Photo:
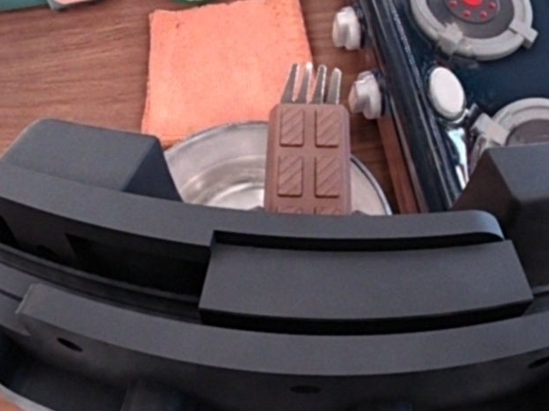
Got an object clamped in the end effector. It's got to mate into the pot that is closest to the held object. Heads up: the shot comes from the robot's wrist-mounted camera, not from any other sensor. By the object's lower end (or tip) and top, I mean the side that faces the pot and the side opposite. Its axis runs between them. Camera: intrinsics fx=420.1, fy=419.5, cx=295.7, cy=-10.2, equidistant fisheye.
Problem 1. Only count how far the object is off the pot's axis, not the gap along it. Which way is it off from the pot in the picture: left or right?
Right
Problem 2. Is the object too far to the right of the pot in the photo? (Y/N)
Y
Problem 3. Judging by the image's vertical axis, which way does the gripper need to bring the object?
Down
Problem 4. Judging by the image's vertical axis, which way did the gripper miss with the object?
Up
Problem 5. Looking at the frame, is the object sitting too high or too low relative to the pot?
Too high
